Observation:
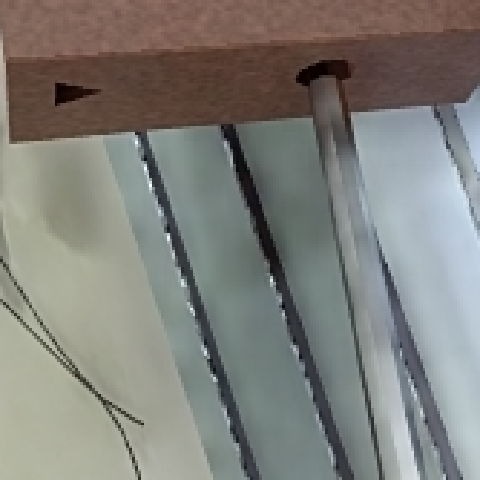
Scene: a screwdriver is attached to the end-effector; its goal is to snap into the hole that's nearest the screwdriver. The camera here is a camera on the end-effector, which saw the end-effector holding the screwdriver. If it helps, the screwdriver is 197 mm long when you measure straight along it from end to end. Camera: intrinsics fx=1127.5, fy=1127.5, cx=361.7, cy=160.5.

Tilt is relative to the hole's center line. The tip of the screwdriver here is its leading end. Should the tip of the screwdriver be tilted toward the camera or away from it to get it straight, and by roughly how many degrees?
Toward the camera, 19°
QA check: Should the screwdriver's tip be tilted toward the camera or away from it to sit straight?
The tip should be tilted 19° toward the camera.
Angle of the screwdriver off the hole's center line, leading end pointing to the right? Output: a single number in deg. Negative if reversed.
1
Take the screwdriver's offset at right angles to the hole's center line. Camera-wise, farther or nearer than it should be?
Nearer
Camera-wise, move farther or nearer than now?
Farther
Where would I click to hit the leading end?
(325, 87)
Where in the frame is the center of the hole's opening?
(325, 74)
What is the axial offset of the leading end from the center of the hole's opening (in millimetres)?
4 mm
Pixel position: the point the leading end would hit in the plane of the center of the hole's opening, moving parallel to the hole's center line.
(321, 68)
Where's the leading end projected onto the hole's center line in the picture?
(329, 92)
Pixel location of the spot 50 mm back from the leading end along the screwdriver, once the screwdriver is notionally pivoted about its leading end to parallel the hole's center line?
(389, 385)
